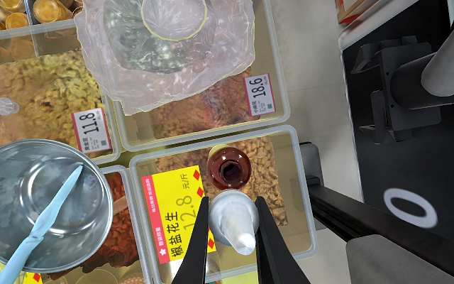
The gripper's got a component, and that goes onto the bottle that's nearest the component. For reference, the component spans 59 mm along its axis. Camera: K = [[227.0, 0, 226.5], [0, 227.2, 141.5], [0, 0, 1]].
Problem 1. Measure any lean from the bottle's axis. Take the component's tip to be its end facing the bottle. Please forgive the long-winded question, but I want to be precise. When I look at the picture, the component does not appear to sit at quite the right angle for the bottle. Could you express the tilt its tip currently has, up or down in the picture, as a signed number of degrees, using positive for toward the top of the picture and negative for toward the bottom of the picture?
-7°
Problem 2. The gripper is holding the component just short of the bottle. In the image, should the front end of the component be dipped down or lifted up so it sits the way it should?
up
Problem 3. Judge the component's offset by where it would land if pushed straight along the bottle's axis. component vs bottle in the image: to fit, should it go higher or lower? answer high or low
high
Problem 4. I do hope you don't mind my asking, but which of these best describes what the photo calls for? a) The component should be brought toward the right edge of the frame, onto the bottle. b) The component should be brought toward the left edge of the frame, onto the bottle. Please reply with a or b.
a
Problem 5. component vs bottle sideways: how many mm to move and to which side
9 mm, right
